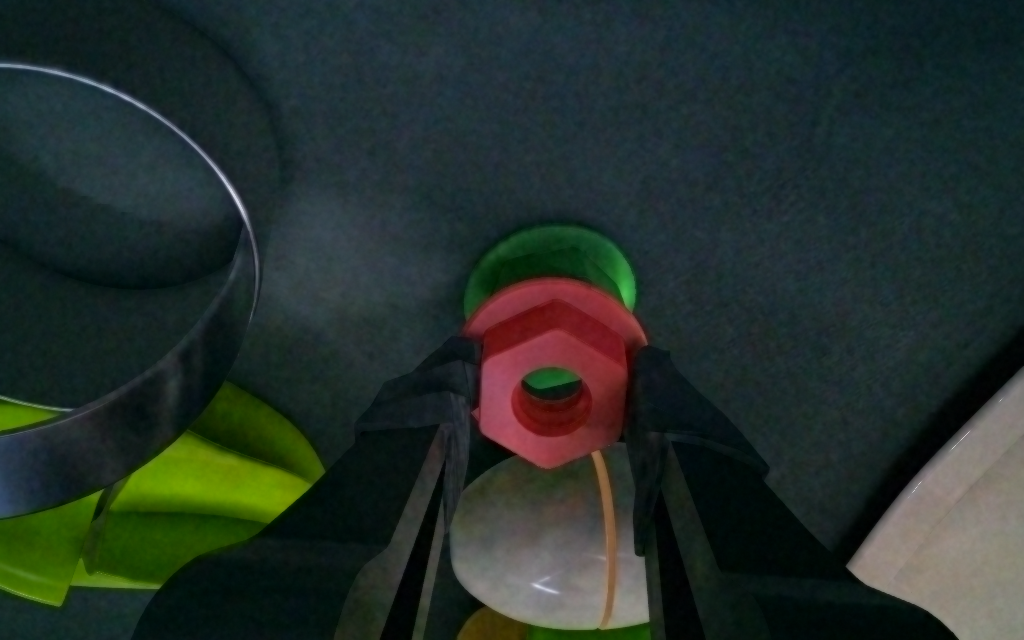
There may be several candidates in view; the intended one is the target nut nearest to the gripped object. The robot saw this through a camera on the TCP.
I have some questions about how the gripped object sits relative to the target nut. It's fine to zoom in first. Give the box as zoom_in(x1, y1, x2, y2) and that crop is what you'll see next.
zoom_in(380, 210, 740, 570)
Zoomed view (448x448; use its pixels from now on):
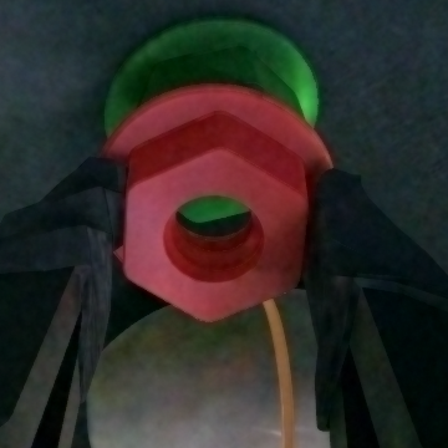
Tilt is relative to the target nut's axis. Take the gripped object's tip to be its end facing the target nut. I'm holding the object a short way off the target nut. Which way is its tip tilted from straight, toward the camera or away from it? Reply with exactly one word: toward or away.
away
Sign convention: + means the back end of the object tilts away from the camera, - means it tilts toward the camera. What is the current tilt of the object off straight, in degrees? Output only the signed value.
-12.1
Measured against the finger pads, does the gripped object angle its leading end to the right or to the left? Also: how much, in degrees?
left, 0.7 deg
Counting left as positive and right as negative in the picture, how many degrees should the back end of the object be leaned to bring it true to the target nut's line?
-6.3°
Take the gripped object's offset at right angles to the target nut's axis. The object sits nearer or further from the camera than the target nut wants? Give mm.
Nearer, 1.5 mm.
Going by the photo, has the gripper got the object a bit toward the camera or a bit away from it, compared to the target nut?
A bit toward the camera, 1.5 mm.
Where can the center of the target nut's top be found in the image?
(224, 156)
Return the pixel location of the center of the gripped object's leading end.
(214, 192)
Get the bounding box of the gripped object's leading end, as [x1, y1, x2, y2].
[94, 80, 335, 294]
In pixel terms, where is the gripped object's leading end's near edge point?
(188, 82)
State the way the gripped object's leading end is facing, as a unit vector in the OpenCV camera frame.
[0.04, -0.43, 0.90]
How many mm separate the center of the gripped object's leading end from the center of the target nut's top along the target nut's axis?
9.3 mm
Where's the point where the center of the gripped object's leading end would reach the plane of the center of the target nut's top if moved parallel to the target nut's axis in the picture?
(204, 153)
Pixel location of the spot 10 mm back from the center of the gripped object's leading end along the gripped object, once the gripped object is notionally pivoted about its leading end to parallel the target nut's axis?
(225, 238)
